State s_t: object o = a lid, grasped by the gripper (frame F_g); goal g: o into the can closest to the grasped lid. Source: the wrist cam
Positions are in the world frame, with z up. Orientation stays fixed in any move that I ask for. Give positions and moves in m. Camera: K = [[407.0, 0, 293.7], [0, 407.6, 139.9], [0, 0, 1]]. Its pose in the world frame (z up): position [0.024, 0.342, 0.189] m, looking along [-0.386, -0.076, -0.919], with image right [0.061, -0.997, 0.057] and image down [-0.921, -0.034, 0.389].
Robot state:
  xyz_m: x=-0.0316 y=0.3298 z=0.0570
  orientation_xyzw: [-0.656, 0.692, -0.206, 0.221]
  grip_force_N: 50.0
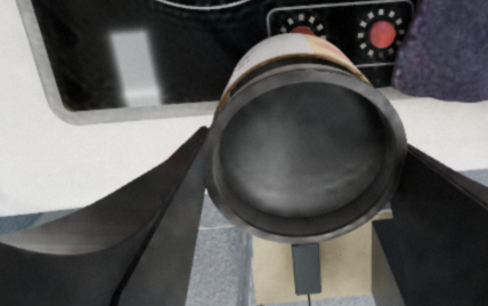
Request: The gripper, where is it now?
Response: x=-0.0316 y=0.3298 z=0.0570

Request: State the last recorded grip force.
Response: 50.0 N

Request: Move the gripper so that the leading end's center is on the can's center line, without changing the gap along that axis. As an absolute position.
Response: x=-0.0325 y=0.3298 z=0.0570
